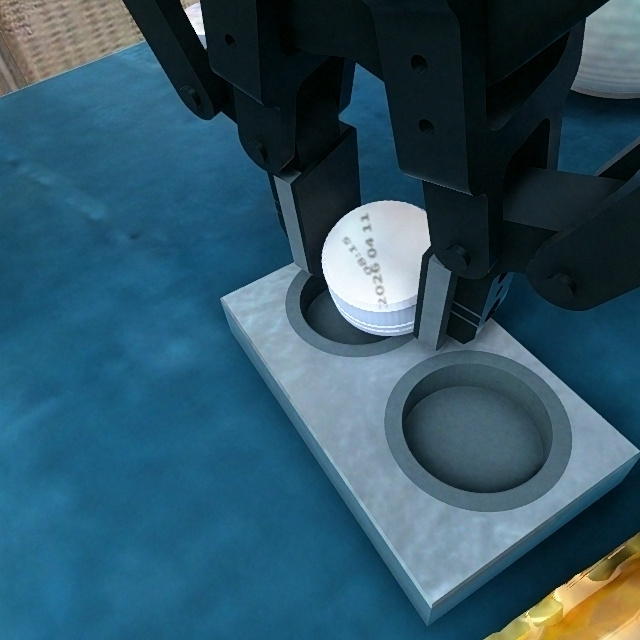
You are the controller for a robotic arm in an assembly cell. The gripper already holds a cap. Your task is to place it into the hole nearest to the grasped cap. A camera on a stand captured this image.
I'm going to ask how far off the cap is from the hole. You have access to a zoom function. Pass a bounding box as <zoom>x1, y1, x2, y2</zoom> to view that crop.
<zoom>270, 150, 590, 470</zoom>
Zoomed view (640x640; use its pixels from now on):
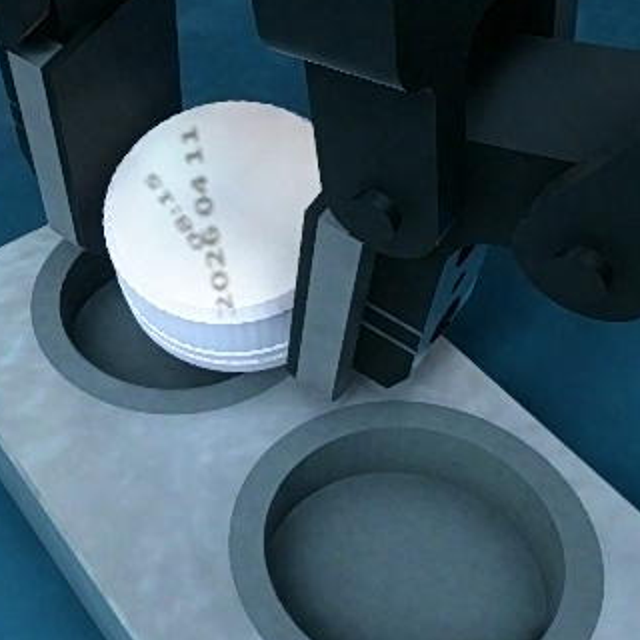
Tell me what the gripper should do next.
Swing the cap's rear end 4° right and 16° farther from the camera, pivoting on its lower end. Move the cap 0.9 cm left and 0.1 cm closer to the camera. Then guide it straight in.
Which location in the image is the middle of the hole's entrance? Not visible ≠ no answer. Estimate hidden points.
(178, 294)
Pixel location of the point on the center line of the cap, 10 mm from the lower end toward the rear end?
(235, 226)
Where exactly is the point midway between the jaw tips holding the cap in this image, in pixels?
(231, 239)
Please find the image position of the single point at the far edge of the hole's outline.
(177, 211)
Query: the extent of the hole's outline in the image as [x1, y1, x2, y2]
[59, 211, 298, 388]
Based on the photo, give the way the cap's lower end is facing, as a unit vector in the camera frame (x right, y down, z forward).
[0.18, 0.40, 0.90]
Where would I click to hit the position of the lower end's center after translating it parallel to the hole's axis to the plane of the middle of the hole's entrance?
(240, 287)
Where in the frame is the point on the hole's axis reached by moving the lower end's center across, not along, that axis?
(176, 268)
